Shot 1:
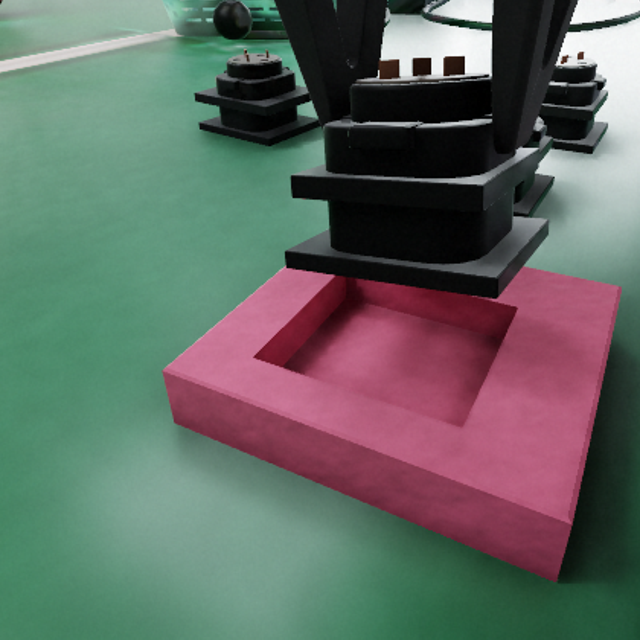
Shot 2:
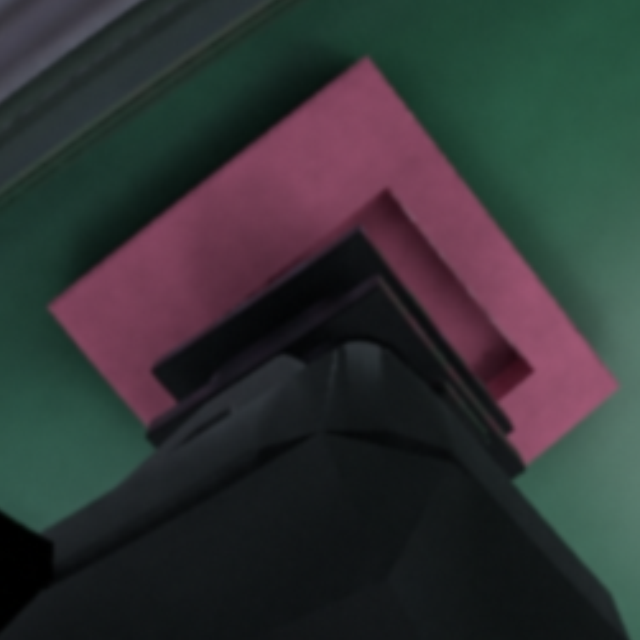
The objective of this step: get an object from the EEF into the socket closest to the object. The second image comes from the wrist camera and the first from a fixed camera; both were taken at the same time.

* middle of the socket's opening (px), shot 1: (392, 331)
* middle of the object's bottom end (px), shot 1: (423, 251)
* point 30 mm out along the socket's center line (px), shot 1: (395, 208)
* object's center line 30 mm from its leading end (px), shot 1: (421, 107)
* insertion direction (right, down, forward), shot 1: [0.02, 0.86, 0.51]
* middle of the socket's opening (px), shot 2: (373, 354)
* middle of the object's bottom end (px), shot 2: (335, 395)
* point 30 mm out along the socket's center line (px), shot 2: (396, 407)
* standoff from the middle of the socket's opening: 17.4 mm
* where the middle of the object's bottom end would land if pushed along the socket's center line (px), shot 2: (328, 366)
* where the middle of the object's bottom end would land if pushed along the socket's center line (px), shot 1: (419, 317)

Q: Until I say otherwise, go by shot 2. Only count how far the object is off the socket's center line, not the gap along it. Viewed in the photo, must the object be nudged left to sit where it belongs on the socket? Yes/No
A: No

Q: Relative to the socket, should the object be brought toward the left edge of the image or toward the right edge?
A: It should be brought toward the right edge.

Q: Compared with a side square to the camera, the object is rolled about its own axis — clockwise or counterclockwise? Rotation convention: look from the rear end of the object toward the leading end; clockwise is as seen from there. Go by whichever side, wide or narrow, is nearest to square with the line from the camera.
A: counterclockwise

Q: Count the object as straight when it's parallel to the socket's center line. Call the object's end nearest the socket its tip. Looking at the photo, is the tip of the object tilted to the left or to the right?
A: To the right.

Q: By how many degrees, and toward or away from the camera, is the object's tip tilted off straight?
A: 9 degrees, toward the camera.

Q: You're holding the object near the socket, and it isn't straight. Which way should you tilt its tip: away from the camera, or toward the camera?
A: away

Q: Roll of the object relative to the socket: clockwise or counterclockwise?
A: clockwise

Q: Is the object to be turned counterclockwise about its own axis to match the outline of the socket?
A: yes

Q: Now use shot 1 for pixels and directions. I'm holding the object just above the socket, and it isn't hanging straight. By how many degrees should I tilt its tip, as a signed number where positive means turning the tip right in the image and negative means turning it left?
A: -3°

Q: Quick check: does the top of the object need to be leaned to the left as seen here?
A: No.
